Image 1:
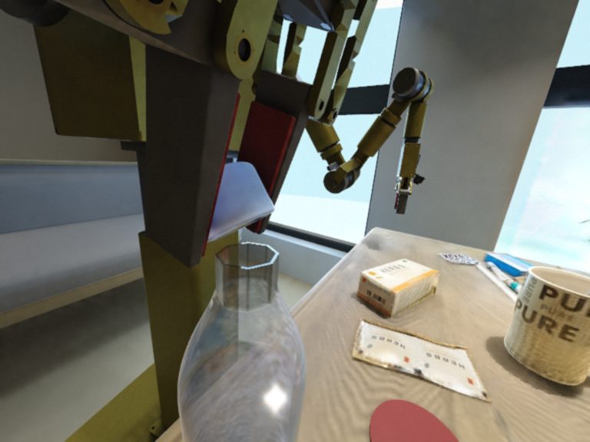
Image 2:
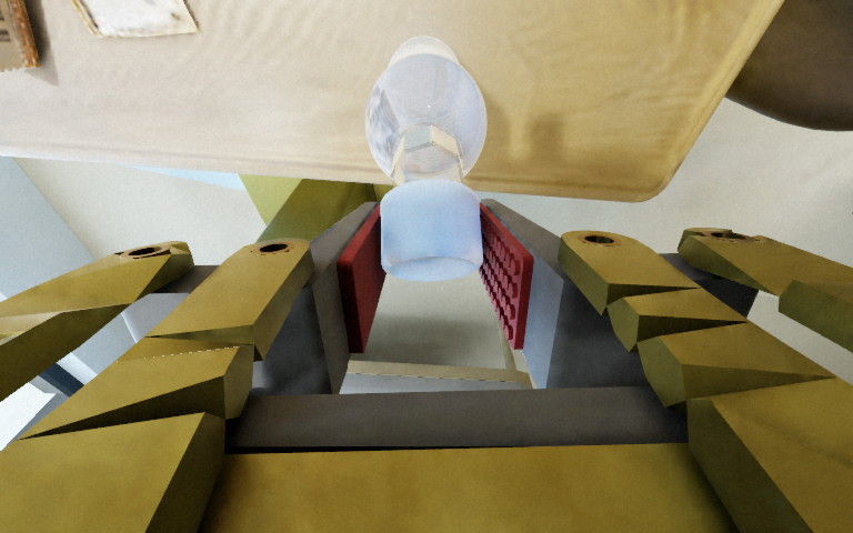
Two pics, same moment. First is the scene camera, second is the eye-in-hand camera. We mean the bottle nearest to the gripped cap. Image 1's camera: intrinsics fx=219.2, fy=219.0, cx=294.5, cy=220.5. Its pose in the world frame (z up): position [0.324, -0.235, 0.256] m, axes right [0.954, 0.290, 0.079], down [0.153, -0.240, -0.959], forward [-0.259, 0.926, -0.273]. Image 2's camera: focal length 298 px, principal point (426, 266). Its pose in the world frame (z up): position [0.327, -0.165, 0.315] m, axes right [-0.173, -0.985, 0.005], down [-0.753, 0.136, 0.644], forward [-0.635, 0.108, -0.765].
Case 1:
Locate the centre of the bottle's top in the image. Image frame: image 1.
(248, 253)
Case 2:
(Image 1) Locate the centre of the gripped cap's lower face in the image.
(241, 227)
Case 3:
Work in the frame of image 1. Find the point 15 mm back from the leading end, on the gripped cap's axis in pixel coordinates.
(225, 194)
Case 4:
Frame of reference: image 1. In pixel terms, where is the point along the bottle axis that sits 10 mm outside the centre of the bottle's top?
(248, 231)
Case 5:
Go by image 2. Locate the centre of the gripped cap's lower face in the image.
(429, 204)
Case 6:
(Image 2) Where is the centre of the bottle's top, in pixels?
(428, 180)
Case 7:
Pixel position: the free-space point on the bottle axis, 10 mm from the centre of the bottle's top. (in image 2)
(428, 193)
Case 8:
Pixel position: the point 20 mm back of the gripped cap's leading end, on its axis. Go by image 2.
(432, 262)
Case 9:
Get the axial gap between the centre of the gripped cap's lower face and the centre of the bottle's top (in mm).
11 mm
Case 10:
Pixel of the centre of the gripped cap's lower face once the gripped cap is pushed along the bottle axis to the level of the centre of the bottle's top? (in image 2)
(429, 189)
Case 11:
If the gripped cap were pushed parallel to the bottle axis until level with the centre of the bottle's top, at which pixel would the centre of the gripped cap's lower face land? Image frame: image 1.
(241, 252)
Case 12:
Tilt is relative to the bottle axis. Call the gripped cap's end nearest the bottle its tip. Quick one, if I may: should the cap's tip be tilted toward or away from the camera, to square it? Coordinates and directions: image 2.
Away
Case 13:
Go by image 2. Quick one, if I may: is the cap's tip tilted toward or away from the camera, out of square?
Toward
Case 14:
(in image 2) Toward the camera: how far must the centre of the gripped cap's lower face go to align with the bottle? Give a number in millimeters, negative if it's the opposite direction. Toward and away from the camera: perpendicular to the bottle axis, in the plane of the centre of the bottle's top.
3
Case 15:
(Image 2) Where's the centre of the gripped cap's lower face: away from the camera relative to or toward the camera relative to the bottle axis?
away
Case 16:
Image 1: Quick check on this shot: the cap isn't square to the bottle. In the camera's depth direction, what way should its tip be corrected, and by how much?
Away from the camera, 20.5°
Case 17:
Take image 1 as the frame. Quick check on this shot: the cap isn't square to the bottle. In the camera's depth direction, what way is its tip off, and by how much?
Toward the camera, 20.5°
